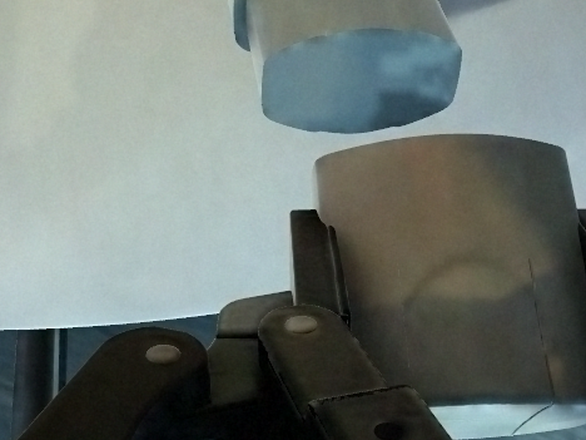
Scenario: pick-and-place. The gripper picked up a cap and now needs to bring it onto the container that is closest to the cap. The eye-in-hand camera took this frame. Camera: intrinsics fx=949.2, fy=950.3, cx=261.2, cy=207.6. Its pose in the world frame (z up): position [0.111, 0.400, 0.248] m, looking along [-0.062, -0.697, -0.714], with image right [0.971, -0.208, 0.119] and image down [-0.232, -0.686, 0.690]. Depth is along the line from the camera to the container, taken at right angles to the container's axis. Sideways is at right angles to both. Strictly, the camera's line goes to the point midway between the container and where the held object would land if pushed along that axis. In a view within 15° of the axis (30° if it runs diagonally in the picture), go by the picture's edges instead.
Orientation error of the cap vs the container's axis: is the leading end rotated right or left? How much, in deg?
Right, 12°
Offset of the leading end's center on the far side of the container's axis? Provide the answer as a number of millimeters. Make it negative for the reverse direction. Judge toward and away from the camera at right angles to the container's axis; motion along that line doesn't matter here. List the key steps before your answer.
Leading end at x=434, y=172, container at x=361, y=83
Gap along the axis ≈ 23.7 mm
Pushed straight on, it lands at x=404, y=93
Its miss has a component of 24.3 px away from the camera
Scale that way ≈ 3.92 px/mm
Offset = 24.3 / 3.92 = 6.2 mm
So: 6.2
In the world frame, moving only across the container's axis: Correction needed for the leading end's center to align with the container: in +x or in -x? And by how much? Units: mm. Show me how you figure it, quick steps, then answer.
Move right ≈ -7.2 mm, along [0.99, 0.14, 0.00]
Move away from the camera ≈ -6.2 mm, along [0.14, -0.99, 0.00]
x: -7.2 × 0.99 + -6.2 × 0.14 = -8.0 mm
So: -x, 8.0 mm
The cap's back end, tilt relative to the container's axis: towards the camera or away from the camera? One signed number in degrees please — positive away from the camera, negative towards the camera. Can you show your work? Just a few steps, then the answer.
If it were straight, the cap would be seen about 45° from end-on
It's seen about 64° from end-on
Its back end leans 64 - 45 = 19° away from the camera, so its leading end points towards the camera
So: 19
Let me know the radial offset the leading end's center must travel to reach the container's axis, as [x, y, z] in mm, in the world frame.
[-8.0, 5.1, 0.0]
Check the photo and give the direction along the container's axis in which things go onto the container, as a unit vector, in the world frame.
[0.00, 0.00, -1.00]
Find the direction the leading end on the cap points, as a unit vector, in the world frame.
[0.15, 0.35, -0.93]
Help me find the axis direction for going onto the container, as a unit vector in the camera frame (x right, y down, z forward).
[-0.12, -0.69, 0.71]
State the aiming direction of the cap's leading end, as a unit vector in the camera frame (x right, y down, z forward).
[-0.03, -0.91, 0.41]
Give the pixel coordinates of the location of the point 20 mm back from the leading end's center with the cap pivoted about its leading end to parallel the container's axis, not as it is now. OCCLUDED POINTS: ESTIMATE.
x=463, y=252
